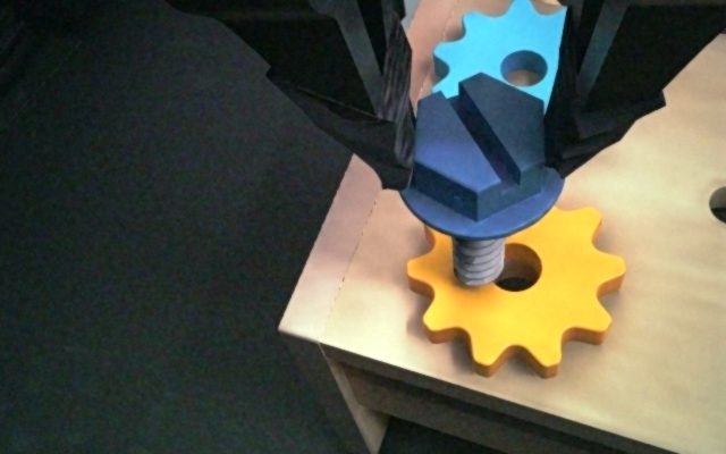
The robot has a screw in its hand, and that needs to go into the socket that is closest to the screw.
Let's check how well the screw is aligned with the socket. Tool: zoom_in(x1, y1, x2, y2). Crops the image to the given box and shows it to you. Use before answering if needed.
zoom_in(410, 160, 600, 350)
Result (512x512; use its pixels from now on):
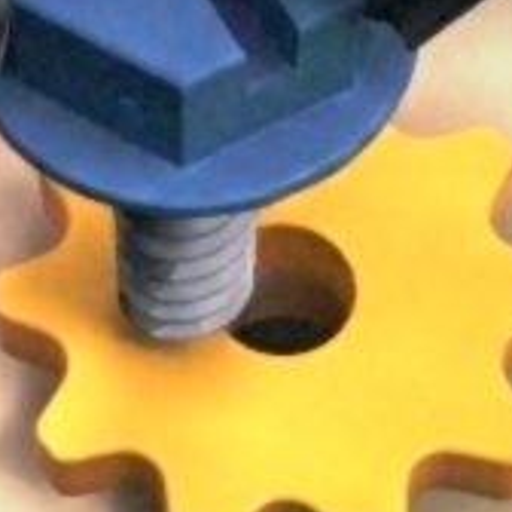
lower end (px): (178, 293)
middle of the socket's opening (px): (281, 288)
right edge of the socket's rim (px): (355, 290)
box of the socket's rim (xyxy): [208, 224, 354, 355]
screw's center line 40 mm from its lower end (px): (178, 64)
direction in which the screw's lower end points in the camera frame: [0.12, 0.48, 0.87]
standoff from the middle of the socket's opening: 1.8 mm
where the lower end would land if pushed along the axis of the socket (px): (178, 301)
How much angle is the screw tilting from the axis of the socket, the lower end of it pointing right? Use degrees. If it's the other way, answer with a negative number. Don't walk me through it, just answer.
-1
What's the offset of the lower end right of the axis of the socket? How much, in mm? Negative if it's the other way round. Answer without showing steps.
-9.4
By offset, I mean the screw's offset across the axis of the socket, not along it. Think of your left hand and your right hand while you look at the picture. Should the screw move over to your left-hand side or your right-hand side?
It should move over to the right-hand side.
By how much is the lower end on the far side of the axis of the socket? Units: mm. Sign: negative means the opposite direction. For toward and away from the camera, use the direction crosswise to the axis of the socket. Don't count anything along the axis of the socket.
-1.6
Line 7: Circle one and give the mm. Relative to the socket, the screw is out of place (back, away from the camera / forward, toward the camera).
Forward, toward the camera, 1.6 mm
